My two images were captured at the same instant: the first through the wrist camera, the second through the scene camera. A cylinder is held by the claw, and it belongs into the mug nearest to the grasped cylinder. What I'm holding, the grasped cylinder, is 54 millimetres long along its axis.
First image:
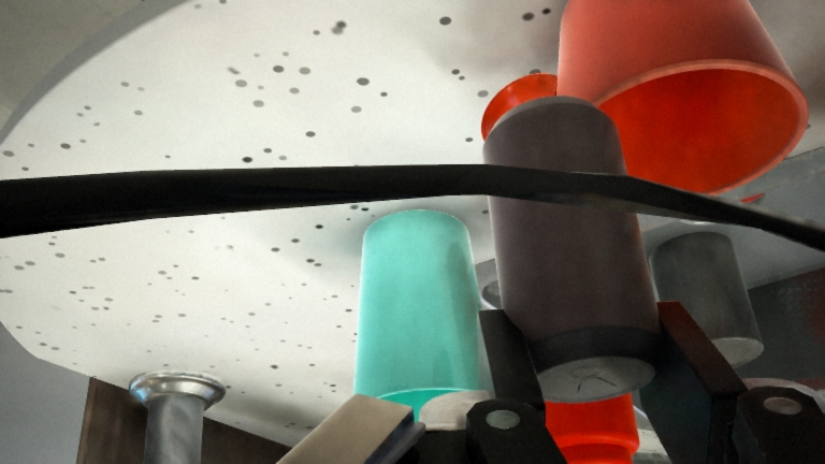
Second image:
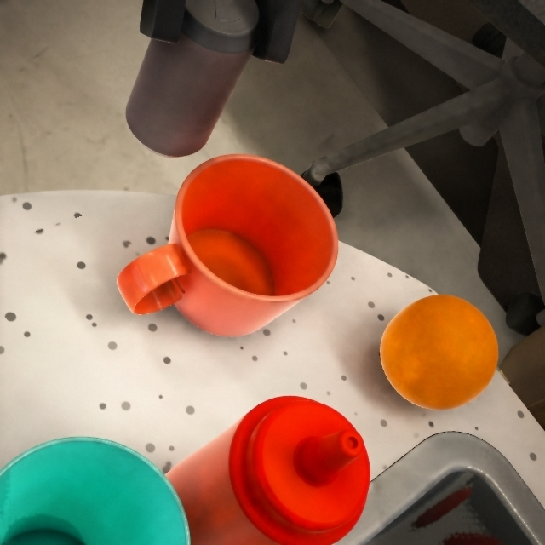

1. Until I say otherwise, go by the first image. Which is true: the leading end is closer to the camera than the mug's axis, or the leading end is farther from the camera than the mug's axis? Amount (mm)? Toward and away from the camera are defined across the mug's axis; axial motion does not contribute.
closer, 33.0 mm
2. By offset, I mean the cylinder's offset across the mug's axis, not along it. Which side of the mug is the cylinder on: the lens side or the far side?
the lens side
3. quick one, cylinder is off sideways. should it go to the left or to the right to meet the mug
to the right
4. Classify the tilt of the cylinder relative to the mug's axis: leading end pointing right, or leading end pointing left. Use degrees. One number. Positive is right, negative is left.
-1
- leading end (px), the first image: (547,130)
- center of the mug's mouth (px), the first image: (678,143)
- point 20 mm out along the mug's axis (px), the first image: (695,216)
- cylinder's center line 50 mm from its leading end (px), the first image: (586,358)
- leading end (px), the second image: (165,128)
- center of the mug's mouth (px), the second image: (259,225)
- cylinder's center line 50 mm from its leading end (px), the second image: (215,14)
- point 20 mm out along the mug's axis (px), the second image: (281,191)
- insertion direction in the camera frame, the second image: [-0.37, 0.48, 0.80]
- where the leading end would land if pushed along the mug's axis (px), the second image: (155,151)
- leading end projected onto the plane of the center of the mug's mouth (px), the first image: (540,84)
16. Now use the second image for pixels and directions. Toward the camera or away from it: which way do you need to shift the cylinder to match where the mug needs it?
Toward
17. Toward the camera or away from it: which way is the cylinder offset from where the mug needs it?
Away
